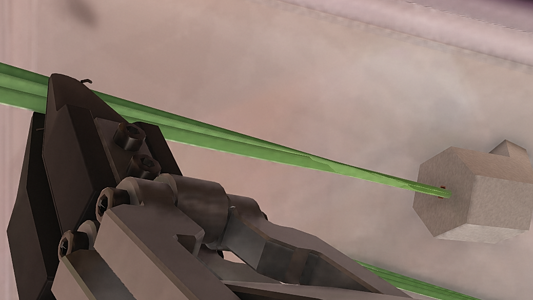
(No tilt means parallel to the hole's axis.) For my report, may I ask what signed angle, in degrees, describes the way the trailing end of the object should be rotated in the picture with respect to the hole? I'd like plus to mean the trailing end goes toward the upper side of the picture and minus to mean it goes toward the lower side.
-4.0°

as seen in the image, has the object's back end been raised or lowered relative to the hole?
it's been raised.

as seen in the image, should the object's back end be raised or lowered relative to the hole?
it should be lowered.

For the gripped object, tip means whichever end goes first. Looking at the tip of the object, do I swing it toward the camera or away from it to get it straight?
Toward

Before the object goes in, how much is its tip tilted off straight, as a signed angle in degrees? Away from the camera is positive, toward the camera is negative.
+10.4°

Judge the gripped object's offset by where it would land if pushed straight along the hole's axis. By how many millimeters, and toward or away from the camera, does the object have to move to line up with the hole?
7 mm away from the camera.

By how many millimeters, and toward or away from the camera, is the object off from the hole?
7 mm toward the camera.
